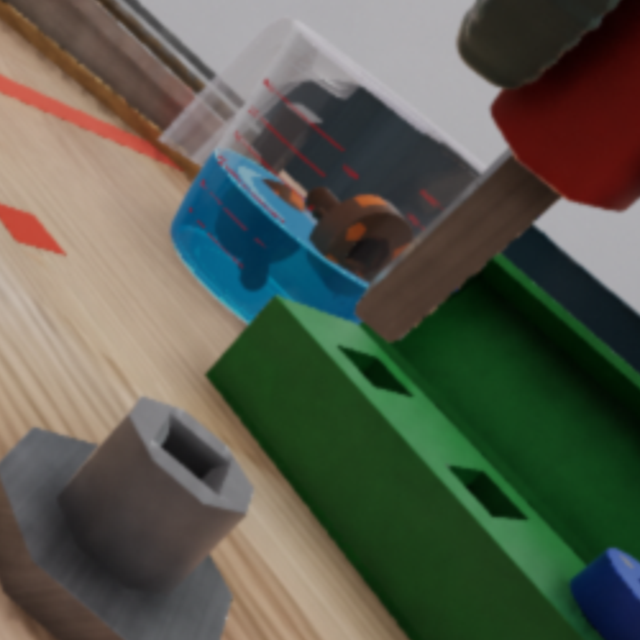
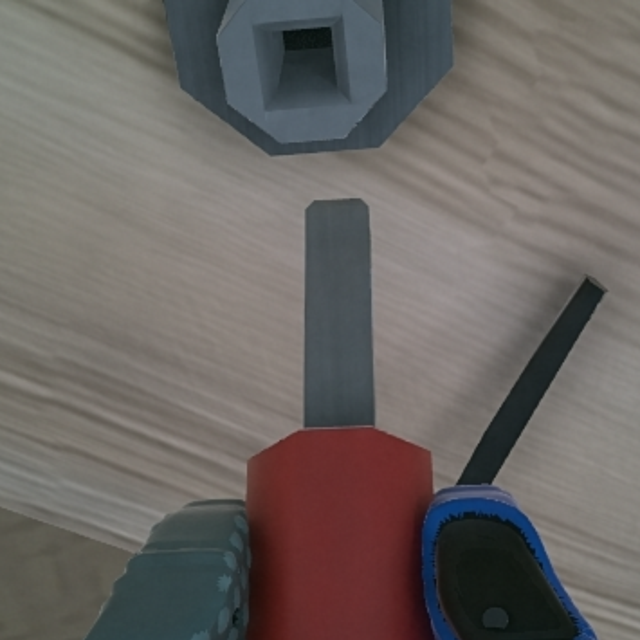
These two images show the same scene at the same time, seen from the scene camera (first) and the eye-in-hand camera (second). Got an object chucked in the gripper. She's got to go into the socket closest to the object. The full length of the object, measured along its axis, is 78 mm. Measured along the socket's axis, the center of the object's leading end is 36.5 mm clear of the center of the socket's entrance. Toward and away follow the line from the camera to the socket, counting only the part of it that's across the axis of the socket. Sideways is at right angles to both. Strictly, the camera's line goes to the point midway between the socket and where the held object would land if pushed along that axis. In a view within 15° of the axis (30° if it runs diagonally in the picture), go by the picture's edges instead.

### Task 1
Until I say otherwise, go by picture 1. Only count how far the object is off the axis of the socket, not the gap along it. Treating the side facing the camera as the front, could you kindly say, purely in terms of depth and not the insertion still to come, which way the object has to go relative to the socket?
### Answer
Toward the back

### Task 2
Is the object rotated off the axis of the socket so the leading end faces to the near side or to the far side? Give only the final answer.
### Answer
far side

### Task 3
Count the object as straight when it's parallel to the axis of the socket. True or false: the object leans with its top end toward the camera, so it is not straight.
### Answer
True

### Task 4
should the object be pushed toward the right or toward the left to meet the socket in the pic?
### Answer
toward the left

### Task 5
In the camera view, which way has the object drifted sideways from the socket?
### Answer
To the right
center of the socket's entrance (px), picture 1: [193, 452]
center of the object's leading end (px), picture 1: [376, 318]
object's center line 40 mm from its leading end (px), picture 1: [594, 115]
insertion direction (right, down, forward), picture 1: [-0.57, 0.73, 0.36]
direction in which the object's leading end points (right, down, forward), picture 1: [-0.40, 0.59, 0.70]
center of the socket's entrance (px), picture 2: [302, 64]
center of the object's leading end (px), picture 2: [338, 213]
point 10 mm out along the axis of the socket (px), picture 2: [298, 90]
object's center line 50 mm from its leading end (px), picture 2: [343, 609]
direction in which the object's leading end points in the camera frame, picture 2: [-0.02, -0.87, 0.50]
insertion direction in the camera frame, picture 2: [0.01, -0.60, 0.80]
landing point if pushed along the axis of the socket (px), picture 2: [345, 99]
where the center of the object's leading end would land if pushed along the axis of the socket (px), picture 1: [215, 490]
